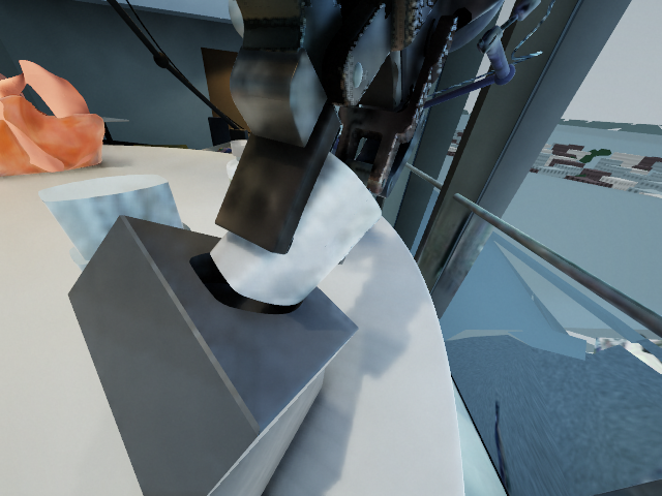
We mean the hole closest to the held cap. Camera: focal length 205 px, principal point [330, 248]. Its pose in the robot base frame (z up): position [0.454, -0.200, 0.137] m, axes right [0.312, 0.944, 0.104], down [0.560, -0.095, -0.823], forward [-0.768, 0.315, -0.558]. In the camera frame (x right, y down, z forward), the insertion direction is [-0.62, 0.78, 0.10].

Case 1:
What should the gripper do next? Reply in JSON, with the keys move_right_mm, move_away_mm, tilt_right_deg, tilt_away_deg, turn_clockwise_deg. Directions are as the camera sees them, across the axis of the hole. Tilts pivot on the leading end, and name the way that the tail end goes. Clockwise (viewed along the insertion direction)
{"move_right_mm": -1.2, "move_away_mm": -1.7, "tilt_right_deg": -4, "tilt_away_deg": 2, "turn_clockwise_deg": 0}

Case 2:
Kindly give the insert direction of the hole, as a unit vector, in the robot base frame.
[0.16, -0.63, -0.76]

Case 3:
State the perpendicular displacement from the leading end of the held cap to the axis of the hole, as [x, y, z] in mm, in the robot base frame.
[0.9, -1.4, 1.3]

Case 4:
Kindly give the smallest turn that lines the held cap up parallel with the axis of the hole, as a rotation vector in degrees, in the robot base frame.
[2, -3, 3]
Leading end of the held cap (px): [268, 274]
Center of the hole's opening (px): [260, 280]
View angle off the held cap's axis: 66°
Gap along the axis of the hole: 3 mm
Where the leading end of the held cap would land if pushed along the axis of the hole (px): [264, 280]
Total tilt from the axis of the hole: 5°
